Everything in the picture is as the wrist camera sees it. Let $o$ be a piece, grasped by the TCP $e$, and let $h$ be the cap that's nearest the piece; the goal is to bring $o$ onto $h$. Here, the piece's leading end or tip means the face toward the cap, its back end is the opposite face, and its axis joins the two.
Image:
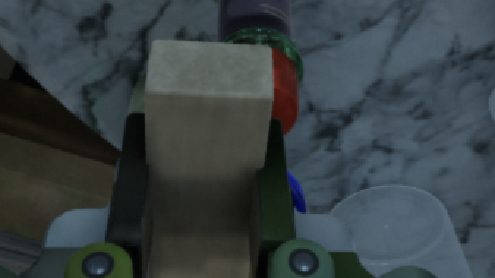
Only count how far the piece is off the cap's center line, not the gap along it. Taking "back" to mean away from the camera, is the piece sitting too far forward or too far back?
too far forward
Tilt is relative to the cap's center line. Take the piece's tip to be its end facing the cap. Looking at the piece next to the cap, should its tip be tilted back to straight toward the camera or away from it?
Its tip should be tilted back away from the camera.
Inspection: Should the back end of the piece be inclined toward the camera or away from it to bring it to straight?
The back end should be inclined 5° toward the camera.
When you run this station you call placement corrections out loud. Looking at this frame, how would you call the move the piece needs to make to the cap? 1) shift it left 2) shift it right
2
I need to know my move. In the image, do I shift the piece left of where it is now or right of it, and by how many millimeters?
Right of it, 13.0 mm
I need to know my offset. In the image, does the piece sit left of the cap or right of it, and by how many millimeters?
Left of it, 13.0 mm
